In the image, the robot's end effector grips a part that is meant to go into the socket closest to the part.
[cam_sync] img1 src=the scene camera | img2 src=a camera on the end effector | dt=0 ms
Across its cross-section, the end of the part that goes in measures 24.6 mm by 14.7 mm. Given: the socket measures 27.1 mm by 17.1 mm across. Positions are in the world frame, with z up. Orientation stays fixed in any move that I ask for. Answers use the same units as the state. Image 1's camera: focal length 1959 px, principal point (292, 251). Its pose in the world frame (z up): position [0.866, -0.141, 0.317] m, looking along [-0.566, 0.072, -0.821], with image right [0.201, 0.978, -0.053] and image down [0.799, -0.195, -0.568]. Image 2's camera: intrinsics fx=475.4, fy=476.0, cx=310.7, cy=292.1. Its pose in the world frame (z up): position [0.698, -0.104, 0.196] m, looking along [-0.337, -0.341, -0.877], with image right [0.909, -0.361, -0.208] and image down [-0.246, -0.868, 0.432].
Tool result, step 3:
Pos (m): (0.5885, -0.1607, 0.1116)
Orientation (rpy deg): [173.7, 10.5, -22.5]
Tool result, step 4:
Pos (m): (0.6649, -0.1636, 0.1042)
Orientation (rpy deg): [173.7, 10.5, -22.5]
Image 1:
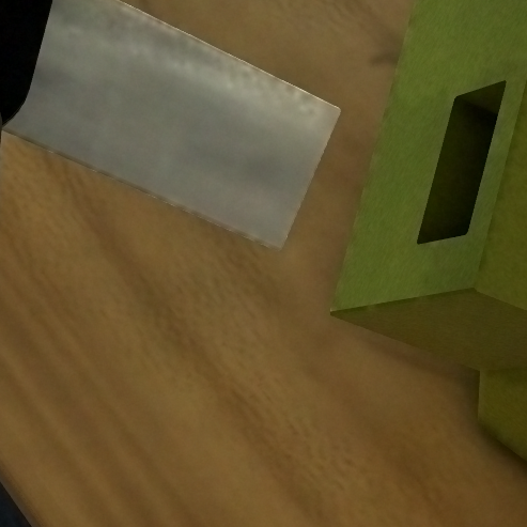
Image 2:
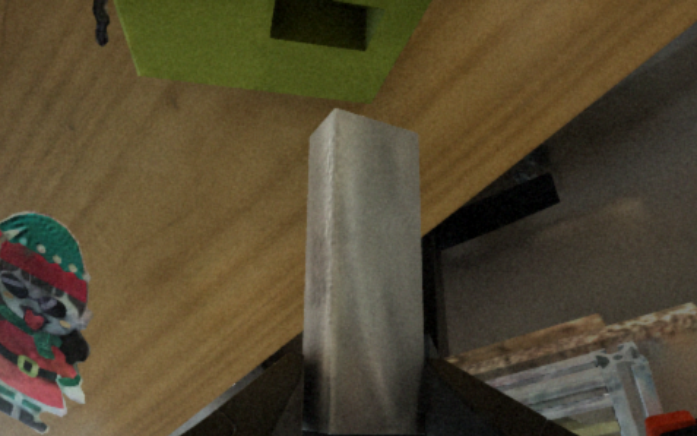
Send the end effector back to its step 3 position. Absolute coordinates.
(0.5885, -0.1607, 0.1116)
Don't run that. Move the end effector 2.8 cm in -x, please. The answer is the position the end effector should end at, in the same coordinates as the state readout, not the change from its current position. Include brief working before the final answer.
Now at (0.6649, -0.1636, 0.1042)
Move by (-0.0280, 0.0000, 0.0000)
x: 0.6649 - 0.0280 = 0.6369
y: -0.1636 + 0.0000 = -0.1636
z: 0.1042 + 0.0000 = 0.1042
So: (0.6369, -0.1636, 0.1042)
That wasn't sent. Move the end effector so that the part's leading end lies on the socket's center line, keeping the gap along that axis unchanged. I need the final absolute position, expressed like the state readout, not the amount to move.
(0.6569, -0.1572, 0.1104)
